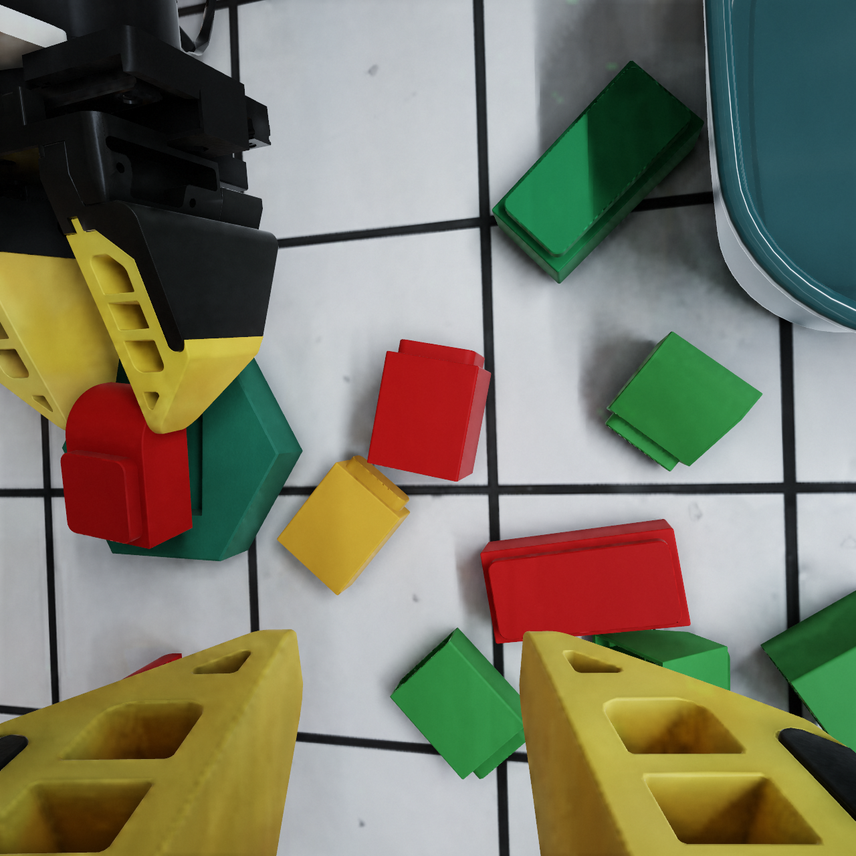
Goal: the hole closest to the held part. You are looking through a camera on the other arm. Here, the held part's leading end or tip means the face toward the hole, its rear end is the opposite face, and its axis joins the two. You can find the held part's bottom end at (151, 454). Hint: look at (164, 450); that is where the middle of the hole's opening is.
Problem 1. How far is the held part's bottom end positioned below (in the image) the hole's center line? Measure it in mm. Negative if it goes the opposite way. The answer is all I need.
+1.1
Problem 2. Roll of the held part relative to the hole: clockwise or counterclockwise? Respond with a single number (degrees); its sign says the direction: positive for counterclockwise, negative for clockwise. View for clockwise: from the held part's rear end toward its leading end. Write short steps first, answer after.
Across its leading end, its midline runs from (146, 385) to (156, 520)
Matched to the hole, that would run from (142, 385) to (160, 521)
So it's rolled about 4° clockwise
Answer: -4
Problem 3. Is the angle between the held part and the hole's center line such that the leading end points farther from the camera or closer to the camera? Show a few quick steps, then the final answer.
If it were straight, the held part would be seen about 37° from end-on
It's seen about 47° from end-on
Its rear end leans 47 - 37 = 10° farther from the camera, so its leading end points closer to the camera
Answer: closer
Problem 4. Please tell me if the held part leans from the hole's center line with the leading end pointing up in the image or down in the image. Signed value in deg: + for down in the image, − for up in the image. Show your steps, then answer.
Leading end at (151, 454)
20 mm back along its center line: (102, 470)
If it were straight, that would be at (108, 458)
The difference has a component of 11.0 px down in the image
At about 3.21 px/mm, that's 11.0 / 3.21 = 3.4 mm
Its rear end leans asin(3.4 / 20) = 10° that way, so its leading end points up in the image
Answer: -10
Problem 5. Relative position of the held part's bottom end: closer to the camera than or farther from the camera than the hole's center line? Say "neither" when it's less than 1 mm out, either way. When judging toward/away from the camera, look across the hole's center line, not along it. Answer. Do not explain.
closer
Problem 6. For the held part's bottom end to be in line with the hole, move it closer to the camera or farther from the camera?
farther
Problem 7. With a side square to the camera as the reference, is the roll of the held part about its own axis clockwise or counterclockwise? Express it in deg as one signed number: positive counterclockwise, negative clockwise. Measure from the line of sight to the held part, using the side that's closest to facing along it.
-20
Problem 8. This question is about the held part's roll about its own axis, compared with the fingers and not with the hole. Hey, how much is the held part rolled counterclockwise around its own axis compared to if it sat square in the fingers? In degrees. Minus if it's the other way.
-6
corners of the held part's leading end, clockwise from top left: (109, 381), (184, 389), (193, 527), (121, 513)
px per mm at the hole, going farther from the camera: 2.3
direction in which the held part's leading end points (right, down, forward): [0.36, -0.20, 0.91]
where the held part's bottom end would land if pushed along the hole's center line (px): (195, 450)
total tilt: 13 degrees
